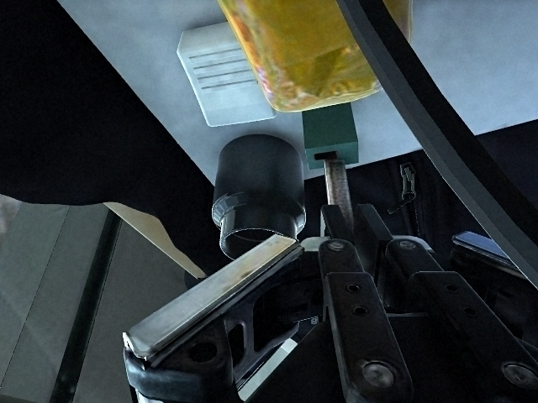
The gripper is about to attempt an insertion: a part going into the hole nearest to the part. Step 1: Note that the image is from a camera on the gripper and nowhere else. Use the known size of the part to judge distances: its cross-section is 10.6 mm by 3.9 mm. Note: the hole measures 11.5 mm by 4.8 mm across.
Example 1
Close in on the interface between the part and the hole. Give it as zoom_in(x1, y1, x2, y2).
zoom_in(290, 110, 390, 210)
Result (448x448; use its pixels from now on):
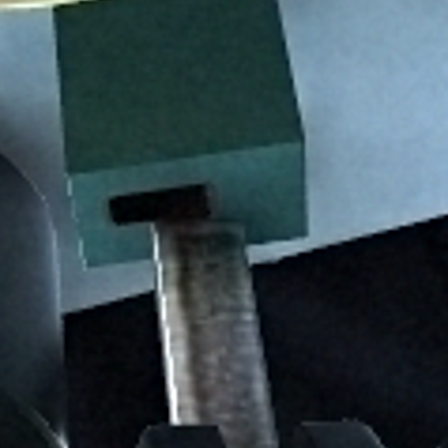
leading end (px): [194, 225]
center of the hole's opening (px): [160, 204]
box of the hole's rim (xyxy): [107, 182, 212, 226]
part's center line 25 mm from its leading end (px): [218, 397]
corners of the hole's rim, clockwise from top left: [107, 197], [209, 182], [212, 211], [111, 226]
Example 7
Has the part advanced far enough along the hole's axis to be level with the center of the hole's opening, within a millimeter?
yes
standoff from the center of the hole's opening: 0.1 mm
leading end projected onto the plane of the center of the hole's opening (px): [194, 224]
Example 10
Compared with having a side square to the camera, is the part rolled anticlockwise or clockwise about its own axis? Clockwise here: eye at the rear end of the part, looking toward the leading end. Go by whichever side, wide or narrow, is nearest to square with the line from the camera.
clockwise
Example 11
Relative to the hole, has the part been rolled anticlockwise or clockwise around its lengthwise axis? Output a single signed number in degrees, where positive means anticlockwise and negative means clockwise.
-11
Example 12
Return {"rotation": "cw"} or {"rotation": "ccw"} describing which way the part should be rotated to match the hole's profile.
{"rotation": "ccw"}
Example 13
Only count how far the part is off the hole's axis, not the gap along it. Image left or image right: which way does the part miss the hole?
Image right
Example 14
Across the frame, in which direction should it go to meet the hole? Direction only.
left
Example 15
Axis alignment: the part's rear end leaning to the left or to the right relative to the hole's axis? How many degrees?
0 deg
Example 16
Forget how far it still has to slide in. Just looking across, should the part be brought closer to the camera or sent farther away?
closer
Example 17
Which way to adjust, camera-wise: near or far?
Near.
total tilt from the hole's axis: 1 deg
